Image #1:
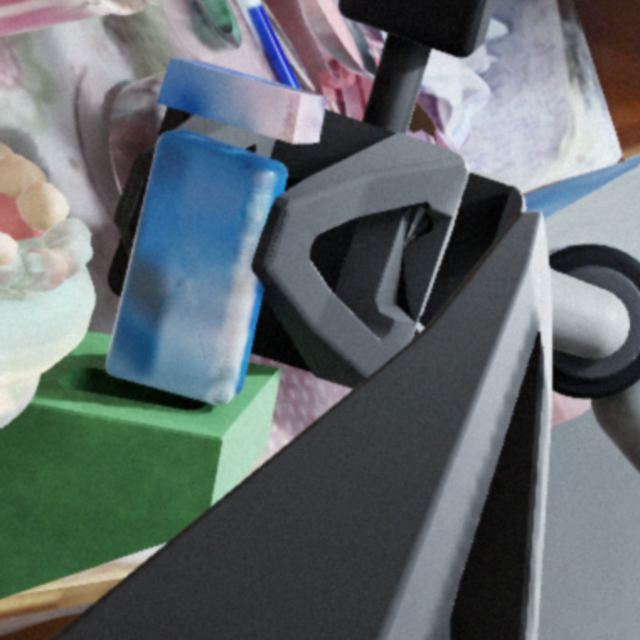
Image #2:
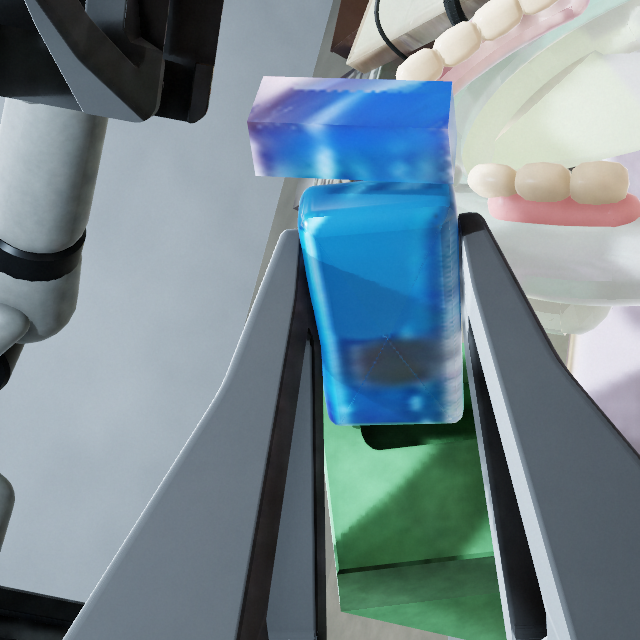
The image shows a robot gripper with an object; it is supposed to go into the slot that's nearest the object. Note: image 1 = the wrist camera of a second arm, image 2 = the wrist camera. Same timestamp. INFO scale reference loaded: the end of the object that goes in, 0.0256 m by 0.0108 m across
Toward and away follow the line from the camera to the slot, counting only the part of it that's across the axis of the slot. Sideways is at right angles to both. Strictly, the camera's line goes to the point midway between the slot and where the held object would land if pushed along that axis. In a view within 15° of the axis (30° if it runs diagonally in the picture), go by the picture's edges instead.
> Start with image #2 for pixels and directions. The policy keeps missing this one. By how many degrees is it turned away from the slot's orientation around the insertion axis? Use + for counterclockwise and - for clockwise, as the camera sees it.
-8°

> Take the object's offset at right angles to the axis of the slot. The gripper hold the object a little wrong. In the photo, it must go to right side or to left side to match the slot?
Right side

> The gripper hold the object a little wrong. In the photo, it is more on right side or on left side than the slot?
Left side
